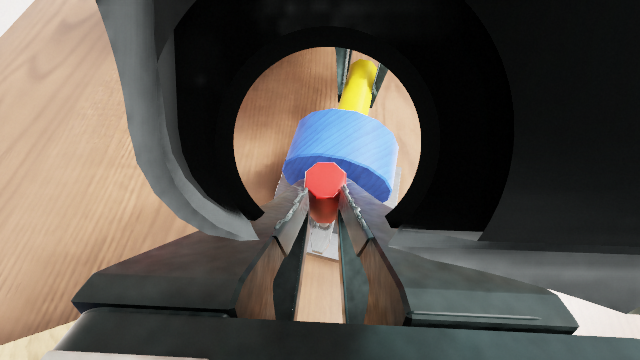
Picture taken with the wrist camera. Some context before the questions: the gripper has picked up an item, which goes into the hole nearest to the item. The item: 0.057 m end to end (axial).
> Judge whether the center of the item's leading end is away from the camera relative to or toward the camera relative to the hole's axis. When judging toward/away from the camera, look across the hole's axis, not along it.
Toward

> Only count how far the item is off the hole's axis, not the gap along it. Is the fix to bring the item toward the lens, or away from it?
Away from the lens, 2.7 mm.
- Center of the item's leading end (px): (324, 225)
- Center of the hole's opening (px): (324, 223)
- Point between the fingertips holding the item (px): (325, 191)
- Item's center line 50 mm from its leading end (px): (325, 187)
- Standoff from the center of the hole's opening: 4.9 mm
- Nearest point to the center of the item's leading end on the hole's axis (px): (324, 220)
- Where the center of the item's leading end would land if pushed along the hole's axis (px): (323, 227)
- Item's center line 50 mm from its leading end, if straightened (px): (326, 188)
